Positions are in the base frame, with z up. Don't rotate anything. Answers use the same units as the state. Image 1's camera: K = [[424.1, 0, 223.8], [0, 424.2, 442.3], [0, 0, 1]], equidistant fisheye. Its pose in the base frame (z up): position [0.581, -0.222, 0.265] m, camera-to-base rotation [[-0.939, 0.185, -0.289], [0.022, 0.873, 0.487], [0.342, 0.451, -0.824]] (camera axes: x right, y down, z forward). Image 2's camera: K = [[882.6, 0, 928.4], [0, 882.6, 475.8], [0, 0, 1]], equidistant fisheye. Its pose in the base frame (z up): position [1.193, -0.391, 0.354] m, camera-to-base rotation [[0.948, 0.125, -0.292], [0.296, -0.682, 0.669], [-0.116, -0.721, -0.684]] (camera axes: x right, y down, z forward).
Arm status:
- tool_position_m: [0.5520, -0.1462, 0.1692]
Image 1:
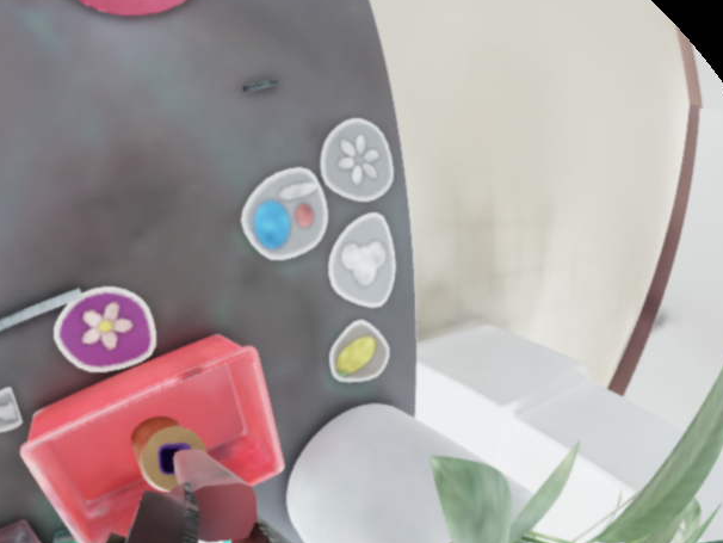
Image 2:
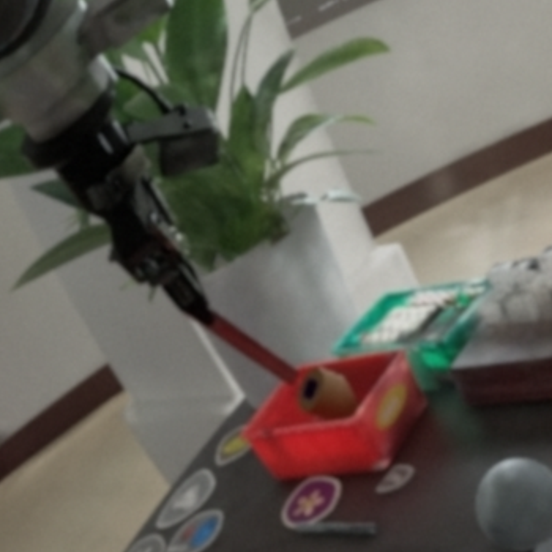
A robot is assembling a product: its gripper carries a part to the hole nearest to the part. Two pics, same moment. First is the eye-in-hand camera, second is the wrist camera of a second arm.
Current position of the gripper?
[0.5520, -0.1462, 0.1692]
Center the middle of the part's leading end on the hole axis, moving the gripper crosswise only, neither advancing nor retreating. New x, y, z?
[0.5552, -0.1499, 0.1667]
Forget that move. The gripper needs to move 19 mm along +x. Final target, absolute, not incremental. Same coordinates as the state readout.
[0.5710, -0.1462, 0.1692]
